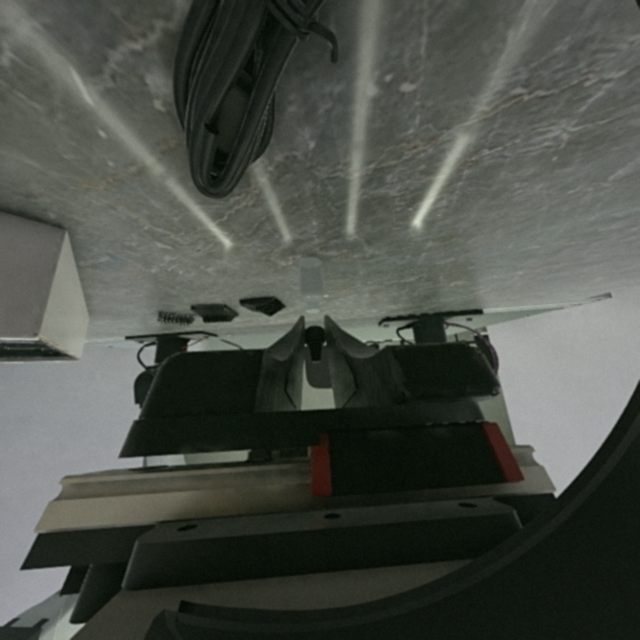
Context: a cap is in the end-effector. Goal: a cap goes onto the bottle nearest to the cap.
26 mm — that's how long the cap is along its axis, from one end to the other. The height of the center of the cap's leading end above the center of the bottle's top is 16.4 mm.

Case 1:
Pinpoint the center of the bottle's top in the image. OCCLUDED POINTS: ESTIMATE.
(313, 311)
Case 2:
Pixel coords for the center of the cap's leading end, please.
(314, 330)
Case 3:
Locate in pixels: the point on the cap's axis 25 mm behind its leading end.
(316, 361)
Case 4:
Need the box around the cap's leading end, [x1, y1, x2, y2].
[304, 325, 324, 335]
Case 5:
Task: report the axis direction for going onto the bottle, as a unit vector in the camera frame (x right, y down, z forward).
[-0.06, -0.97, 0.22]
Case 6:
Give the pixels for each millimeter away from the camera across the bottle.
0.3
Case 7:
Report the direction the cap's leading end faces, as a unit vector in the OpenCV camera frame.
[-0.07, -0.84, 0.54]
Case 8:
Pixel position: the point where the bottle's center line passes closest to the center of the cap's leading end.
(314, 331)
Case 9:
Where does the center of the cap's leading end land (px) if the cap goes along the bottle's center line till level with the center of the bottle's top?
(313, 309)
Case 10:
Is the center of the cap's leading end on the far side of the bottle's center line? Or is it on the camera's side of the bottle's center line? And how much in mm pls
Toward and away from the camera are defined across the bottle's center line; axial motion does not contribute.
Can't tell exactly from this view: somewhere between 7.0 mm to the camera's side and 7.0 mm to the far side. I'd look again from closer, or from another side.
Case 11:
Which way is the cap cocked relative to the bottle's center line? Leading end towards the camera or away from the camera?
away
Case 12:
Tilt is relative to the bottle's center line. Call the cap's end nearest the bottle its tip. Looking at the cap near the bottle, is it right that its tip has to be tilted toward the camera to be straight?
Yes
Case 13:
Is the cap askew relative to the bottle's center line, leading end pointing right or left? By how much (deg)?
left, 0.4°
